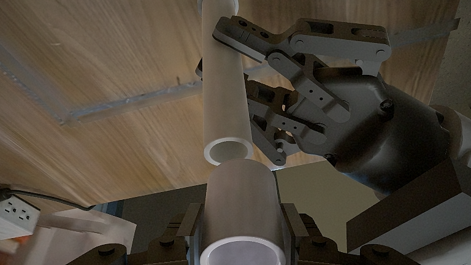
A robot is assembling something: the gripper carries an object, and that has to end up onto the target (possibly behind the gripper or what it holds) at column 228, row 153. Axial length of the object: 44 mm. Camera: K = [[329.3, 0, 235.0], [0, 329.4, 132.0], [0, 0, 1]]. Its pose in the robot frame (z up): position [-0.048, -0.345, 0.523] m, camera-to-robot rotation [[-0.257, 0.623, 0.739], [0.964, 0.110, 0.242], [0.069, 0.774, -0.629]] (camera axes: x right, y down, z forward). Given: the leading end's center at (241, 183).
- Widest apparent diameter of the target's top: 50 px
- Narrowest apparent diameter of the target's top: 29 px
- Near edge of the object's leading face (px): (240, 157)
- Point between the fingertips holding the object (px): (242, 228)
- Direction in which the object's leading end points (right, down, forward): [0.00, -0.58, 0.81]
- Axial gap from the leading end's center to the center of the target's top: 19.1 mm
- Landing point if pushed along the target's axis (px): (238, 152)
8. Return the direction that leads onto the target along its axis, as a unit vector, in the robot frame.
[0.00, 0.00, -1.00]
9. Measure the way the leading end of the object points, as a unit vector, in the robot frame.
[0.23, 0.13, -0.96]
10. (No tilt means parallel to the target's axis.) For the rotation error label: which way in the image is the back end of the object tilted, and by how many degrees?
Left, 3°
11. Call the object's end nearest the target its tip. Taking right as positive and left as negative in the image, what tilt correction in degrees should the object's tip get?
-3°
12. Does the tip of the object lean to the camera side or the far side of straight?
It leans to the far side, by 15°.
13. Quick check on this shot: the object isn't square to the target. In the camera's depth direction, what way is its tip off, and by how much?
Away from the camera, 15°
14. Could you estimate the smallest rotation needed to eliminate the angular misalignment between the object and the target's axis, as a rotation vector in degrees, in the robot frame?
[-8, 14, 0]
